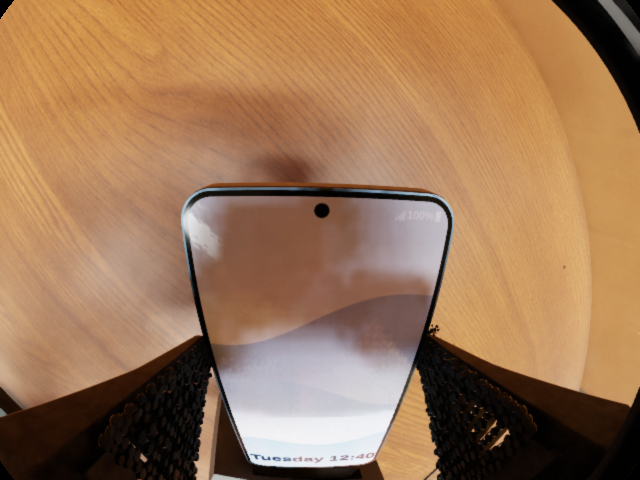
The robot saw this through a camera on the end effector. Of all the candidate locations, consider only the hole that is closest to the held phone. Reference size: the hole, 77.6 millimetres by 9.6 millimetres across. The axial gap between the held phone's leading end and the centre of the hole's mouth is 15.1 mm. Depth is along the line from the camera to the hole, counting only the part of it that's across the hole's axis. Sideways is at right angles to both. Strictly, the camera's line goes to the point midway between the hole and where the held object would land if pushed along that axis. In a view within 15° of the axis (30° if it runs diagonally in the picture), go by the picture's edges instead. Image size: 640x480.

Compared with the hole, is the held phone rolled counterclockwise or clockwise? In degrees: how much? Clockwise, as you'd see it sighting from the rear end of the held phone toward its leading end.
clockwise, 7°
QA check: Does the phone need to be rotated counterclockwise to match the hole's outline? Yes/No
Yes
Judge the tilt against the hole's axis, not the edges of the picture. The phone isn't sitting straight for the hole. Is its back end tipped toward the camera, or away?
Toward
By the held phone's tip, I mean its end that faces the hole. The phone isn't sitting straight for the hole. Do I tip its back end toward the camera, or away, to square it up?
Away
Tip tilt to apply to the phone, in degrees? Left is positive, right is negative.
+13°
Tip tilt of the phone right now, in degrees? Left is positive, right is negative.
-13°
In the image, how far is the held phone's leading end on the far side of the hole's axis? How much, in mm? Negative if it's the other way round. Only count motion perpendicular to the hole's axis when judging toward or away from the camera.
-3.7
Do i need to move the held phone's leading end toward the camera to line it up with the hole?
no
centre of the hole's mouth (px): [311, 473]
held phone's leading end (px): [311, 462]
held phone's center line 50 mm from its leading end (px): [313, 425]
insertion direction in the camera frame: [-0.41, 0.89, 0.17]
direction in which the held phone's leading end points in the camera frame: [-0.04, 0.94, 0.35]
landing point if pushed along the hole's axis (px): [302, 472]
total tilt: 24°
